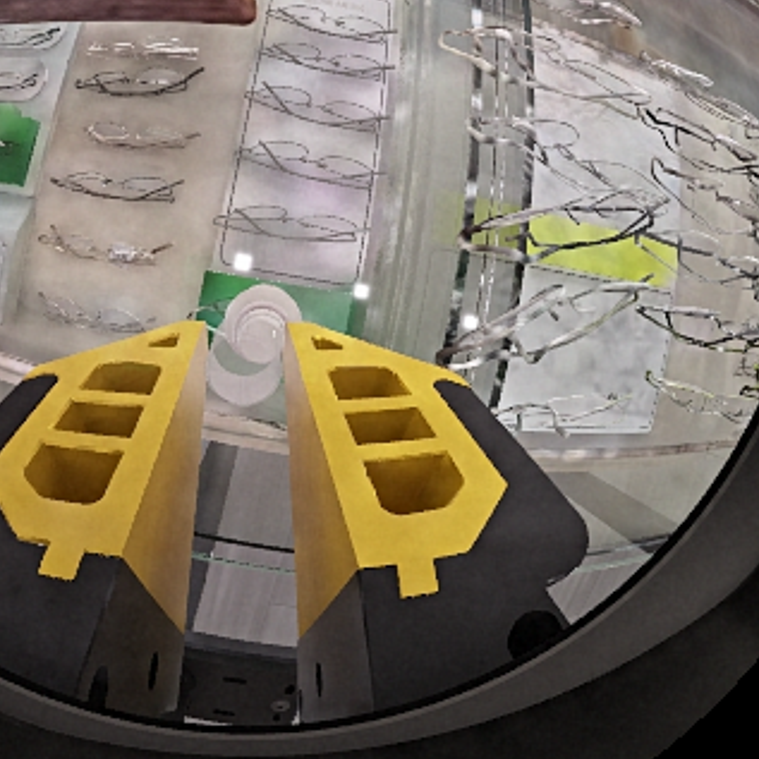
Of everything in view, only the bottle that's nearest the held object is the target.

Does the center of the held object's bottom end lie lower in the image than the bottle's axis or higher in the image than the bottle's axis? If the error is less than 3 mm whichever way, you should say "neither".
neither
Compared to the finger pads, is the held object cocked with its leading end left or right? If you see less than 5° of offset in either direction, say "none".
none
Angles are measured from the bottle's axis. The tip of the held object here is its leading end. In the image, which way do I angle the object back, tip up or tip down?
Tip down
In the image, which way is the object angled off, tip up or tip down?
Tip up
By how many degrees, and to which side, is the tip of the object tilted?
3° to the left
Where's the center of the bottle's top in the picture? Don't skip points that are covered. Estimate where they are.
[261, 341]
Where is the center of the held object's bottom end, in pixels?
[244, 345]
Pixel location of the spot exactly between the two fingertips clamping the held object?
[243, 339]
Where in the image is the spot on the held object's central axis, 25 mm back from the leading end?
[243, 372]
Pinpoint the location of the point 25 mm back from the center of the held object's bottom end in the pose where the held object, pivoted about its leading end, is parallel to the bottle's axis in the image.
[236, 361]
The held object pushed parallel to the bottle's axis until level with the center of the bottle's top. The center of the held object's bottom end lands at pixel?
[246, 341]
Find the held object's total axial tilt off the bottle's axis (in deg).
6°
